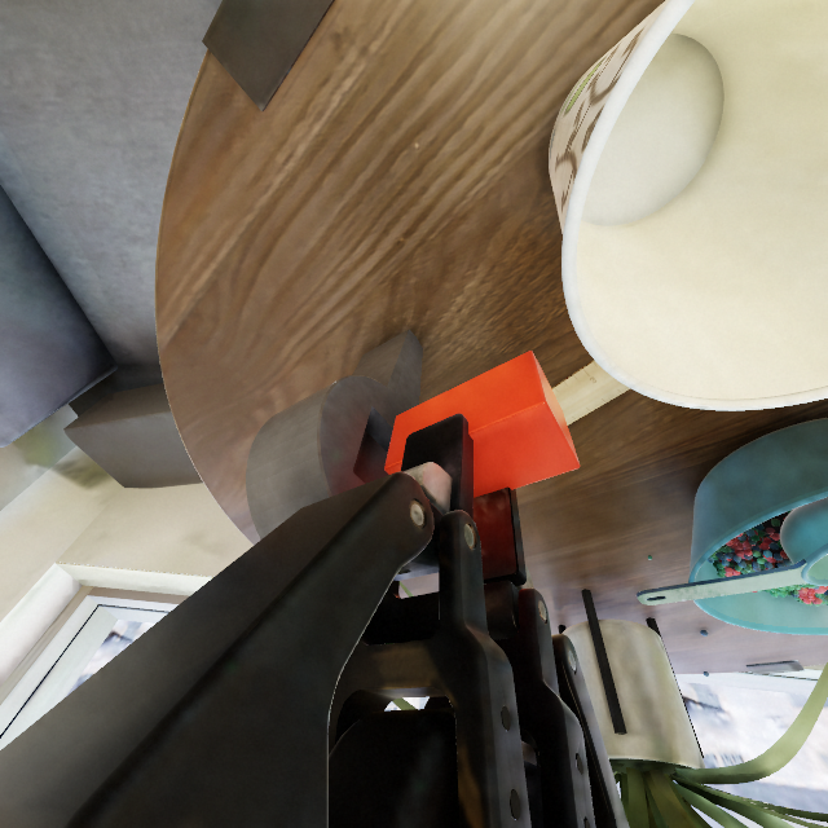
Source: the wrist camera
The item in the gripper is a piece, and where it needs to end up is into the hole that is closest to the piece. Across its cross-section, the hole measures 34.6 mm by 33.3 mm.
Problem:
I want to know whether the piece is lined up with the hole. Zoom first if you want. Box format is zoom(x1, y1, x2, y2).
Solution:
zoom(300, 300, 590, 590)
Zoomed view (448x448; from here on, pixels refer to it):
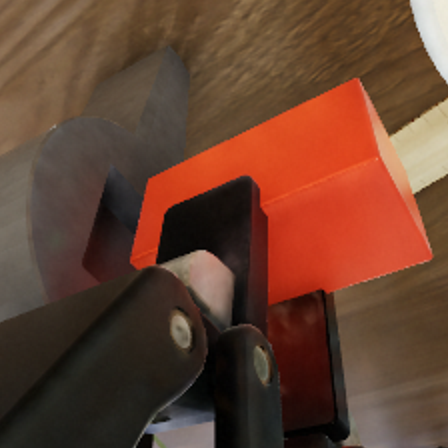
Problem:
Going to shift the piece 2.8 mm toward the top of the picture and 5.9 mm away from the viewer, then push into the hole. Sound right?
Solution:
No. That move goes the wrong way. Move the piece 2.8 mm toward the top of the picture and 5.9 mm toward the viewer. Then slide it straight in.
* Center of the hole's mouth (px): [141, 254]
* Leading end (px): [172, 254]
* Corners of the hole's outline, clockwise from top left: [111, 163], [186, 246], [173, 350], [80, 265]
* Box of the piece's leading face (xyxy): [127, 177, 206, 336]
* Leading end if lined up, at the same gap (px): [157, 248]
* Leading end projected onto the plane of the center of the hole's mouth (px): [157, 260]
